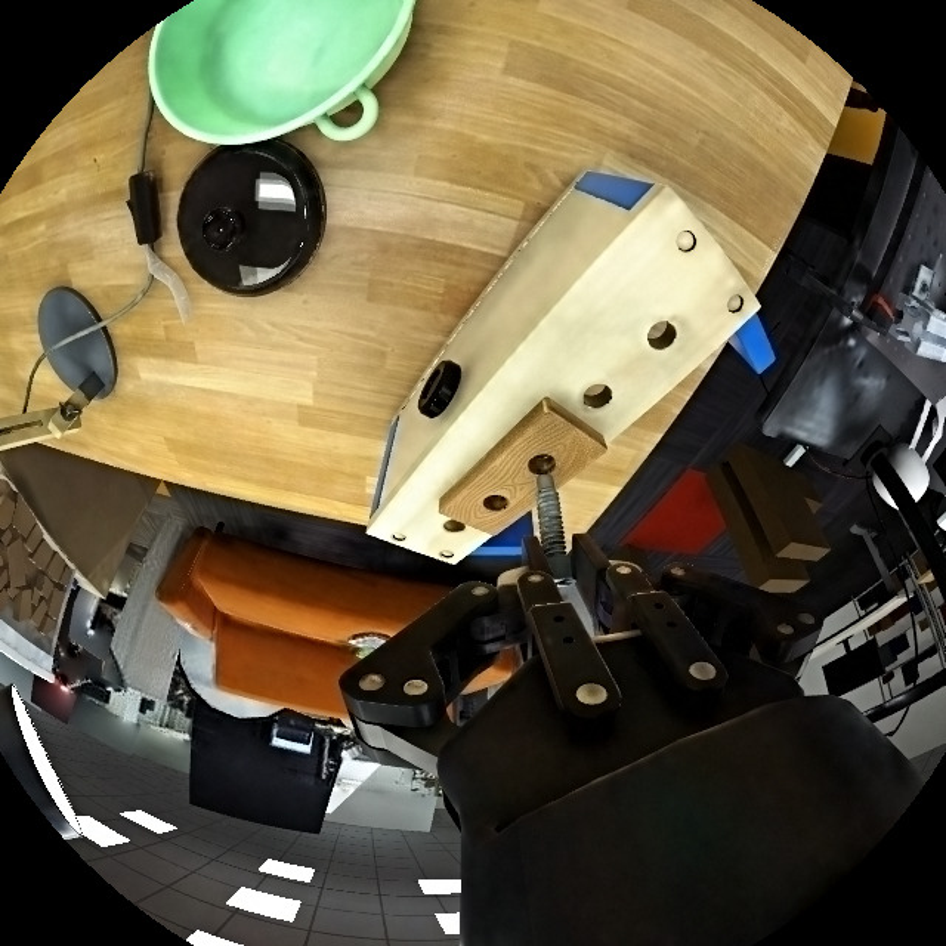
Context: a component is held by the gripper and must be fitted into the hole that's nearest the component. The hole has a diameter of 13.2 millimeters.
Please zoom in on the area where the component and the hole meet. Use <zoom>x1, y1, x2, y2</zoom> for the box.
<zoom>460, 400, 610, 550</zoom>
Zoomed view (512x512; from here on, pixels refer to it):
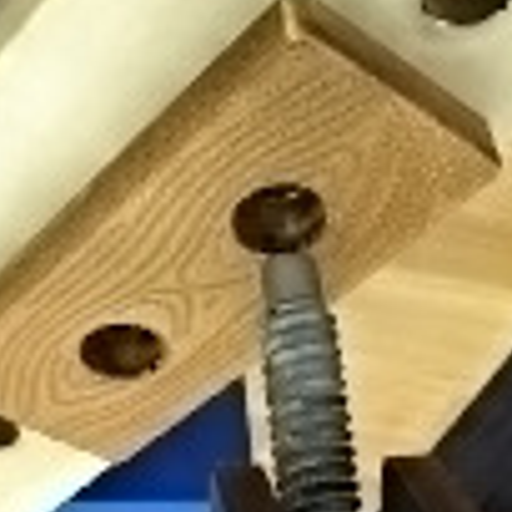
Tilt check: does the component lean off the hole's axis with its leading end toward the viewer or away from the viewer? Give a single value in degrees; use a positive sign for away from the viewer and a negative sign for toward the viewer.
-13.4
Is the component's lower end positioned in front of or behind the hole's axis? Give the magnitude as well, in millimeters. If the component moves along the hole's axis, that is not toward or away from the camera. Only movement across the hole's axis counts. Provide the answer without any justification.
6.7 mm behind
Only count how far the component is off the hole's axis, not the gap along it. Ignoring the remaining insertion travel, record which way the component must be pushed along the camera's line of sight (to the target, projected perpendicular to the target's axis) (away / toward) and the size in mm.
Toward, 6.7 mm
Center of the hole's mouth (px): (279, 219)
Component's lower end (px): (288, 264)
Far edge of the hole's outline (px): (284, 251)
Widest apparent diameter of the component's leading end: 59 px
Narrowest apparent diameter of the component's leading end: 28 px
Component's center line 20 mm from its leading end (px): (306, 394)
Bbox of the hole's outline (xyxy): [233, 185, 326, 251]
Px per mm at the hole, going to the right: 7.1
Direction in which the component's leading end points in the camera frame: [-0.03, -0.87, 0.50]
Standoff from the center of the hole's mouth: 2.5 mm
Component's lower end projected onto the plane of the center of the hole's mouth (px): (286, 251)
